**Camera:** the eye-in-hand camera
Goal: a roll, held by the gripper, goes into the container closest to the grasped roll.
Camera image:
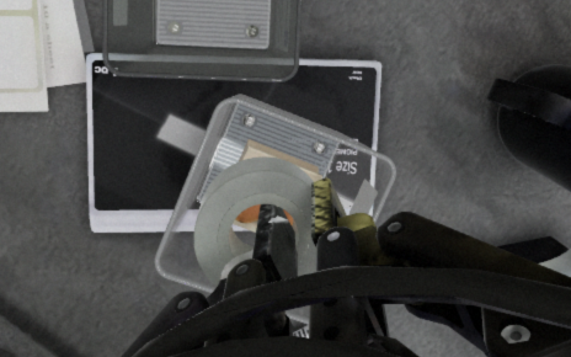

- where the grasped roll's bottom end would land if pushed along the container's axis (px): [260, 188]
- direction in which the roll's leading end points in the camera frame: [-0.09, -0.10, 0.99]
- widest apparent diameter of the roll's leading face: 126 px
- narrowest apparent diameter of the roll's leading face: 119 px
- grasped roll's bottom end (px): [262, 217]
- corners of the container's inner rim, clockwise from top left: [224, 97], [397, 165], [325, 326], [153, 271]
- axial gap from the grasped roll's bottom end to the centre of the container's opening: 32.7 mm
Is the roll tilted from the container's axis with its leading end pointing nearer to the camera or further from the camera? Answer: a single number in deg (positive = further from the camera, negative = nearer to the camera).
1.6
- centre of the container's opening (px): [277, 217]
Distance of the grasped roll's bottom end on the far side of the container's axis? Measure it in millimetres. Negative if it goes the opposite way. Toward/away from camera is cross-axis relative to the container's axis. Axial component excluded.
-16.3
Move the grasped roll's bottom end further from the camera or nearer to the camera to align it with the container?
further
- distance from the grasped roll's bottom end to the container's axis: 17.7 mm
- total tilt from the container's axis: 1.6°
